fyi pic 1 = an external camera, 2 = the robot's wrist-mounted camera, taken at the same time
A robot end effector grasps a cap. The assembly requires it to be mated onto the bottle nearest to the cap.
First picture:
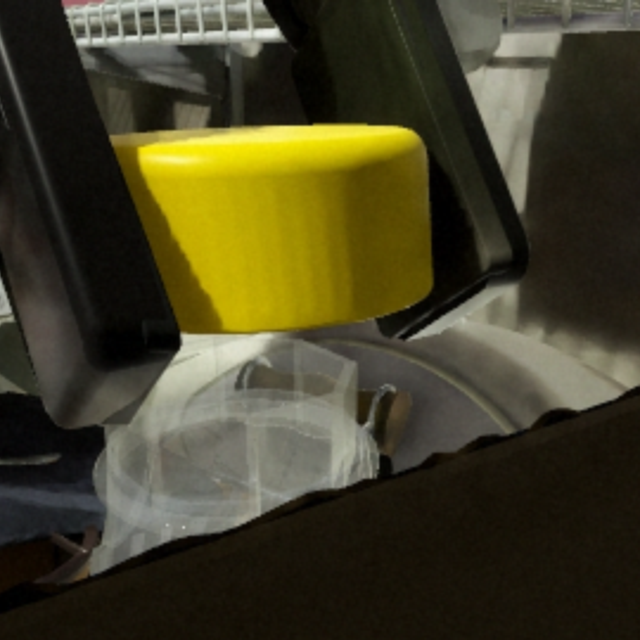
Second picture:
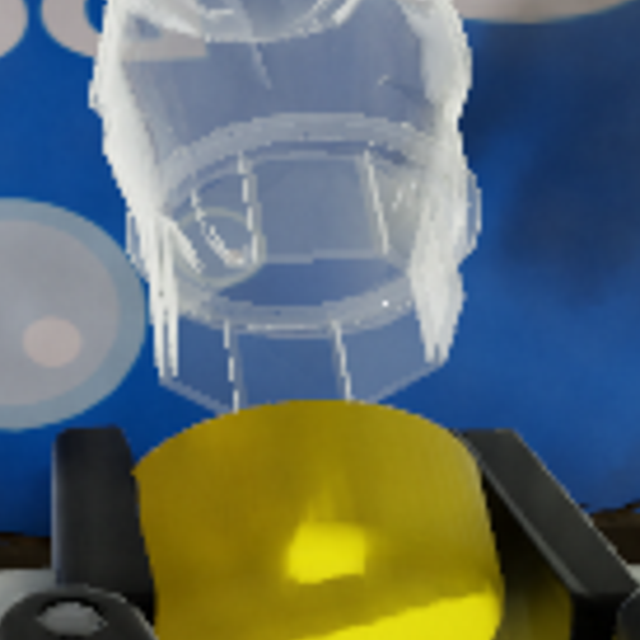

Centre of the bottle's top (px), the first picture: (232, 371)
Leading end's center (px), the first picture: (259, 293)
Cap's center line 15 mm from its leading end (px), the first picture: (247, 142)
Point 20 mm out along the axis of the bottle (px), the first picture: (223, 199)
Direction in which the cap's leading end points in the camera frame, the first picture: [0.04, 0.93, 0.35]
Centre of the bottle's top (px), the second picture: (308, 342)
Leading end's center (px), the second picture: (296, 500)
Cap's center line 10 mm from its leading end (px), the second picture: (309, 590)
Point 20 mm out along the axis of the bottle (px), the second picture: (338, 526)
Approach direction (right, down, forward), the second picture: [-0.06, -0.83, 0.55]
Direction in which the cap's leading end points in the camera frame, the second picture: [-0.04, -0.80, 0.60]
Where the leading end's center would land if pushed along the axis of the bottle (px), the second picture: (280, 398)
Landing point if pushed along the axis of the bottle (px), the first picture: (263, 398)
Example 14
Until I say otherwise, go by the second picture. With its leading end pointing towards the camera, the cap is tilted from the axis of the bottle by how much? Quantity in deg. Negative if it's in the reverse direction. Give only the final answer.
-3
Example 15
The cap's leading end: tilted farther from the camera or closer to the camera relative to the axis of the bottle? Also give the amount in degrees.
Farther, 3°
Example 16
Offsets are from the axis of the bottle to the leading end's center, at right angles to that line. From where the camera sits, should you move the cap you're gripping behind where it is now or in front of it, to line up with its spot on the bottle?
In front
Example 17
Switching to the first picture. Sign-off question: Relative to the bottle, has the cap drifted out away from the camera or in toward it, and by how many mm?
In toward the camera, 9 mm
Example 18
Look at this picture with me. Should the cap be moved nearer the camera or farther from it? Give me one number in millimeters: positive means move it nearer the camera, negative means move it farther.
-9 mm
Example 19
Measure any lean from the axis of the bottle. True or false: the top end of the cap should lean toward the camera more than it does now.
True
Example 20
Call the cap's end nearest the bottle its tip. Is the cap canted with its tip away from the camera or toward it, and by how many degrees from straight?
Tip toward the camera, 2°
